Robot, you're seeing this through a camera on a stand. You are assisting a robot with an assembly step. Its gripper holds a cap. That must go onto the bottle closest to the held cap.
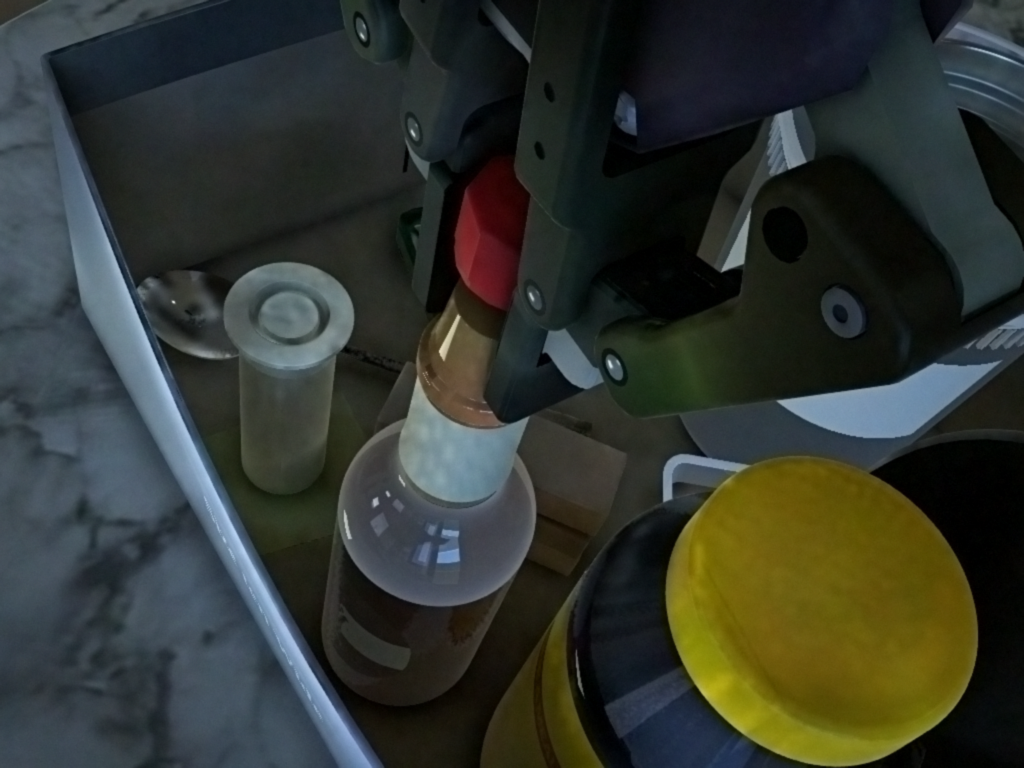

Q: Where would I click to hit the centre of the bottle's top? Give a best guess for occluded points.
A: (504, 300)
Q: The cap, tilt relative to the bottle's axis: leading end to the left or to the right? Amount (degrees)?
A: left, 1°
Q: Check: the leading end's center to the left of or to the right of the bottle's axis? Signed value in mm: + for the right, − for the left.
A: 0.6
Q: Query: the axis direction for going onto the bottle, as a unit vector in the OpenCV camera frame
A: [-0.19, 0.53, 0.83]
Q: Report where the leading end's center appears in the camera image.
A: (520, 260)
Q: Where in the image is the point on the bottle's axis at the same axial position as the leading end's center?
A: (513, 272)
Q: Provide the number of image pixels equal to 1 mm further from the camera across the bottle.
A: 4.4
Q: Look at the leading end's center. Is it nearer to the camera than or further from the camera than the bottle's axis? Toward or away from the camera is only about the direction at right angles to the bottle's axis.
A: further
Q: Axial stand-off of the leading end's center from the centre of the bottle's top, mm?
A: 8.1 mm
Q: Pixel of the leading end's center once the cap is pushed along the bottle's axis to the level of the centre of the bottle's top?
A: (511, 288)
